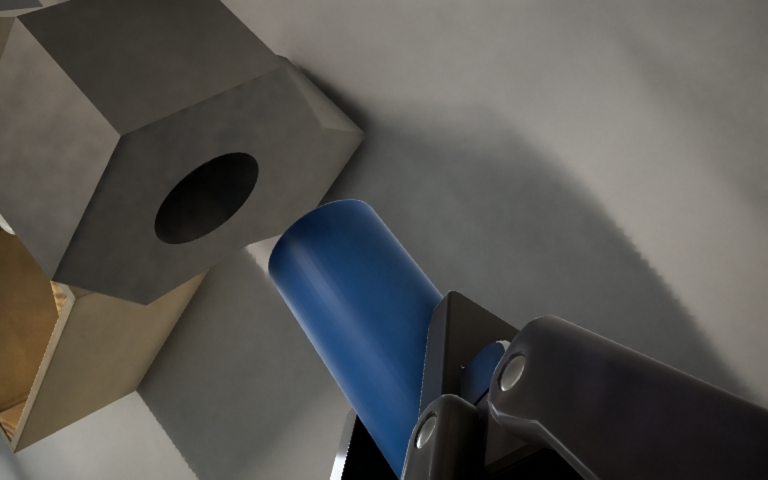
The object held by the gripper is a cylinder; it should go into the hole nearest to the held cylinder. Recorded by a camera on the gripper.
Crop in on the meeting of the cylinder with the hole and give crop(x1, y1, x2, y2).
crop(140, 30, 590, 480)
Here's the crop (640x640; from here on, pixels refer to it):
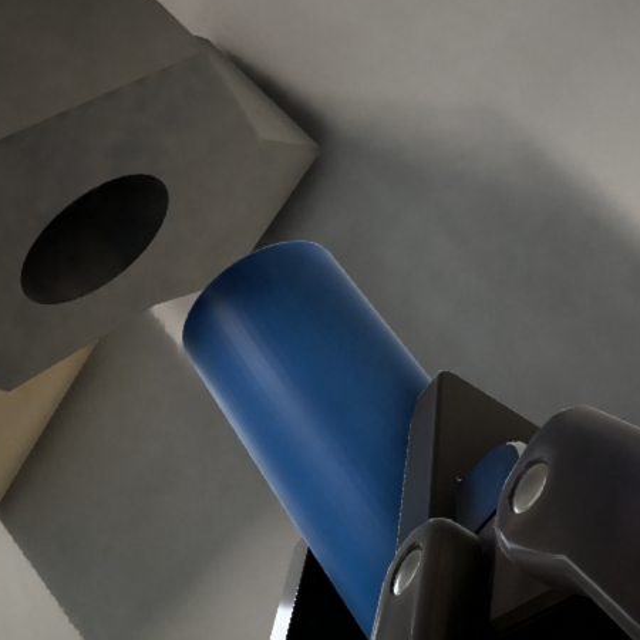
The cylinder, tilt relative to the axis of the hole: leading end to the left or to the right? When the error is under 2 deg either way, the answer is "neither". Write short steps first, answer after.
Leading end at (258, 302)
30 mm back along its center line: (357, 441)
If it were straight, that would be at (382, 434)
The difference has a component of 24.0 px to the left
At about 6.55 px/mm, that's 24.0 / 6.55 = 3.7 mm
Its tail end leans asin(3.7 / 30) = 7° that way, so its leading end points to the right
=> right
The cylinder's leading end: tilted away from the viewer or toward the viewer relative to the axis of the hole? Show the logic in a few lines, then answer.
If it were straight, the cylinder would be seen about 71° from end-on
It's seen about 58° from end-on
Its tail end leans 71 - 58 = 13° toward the viewer, so its leading end points away from the viewer
=> away
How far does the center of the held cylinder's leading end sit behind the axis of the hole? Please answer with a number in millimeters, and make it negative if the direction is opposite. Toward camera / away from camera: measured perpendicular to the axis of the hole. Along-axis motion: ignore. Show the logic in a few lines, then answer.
Leading end at (258, 302), hole at (98, 241)
Gap along the axis ≈ 29.5 mm
Pushed straight in, it lands at (148, 185)
Its miss has a component of 9.0 px toward the viewer
Scale that way ≈ 2.82 px/mm
Offset = 9.0 / 2.82 = 3.2 mm
=> -3.2
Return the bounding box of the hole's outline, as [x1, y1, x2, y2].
[21, 174, 168, 304]
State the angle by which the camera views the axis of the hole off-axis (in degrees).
62
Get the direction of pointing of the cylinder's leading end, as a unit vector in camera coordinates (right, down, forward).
[-0.54, -0.69, 0.48]
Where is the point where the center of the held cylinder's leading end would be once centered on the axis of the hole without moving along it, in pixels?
(204, 359)
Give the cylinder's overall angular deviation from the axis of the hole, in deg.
14
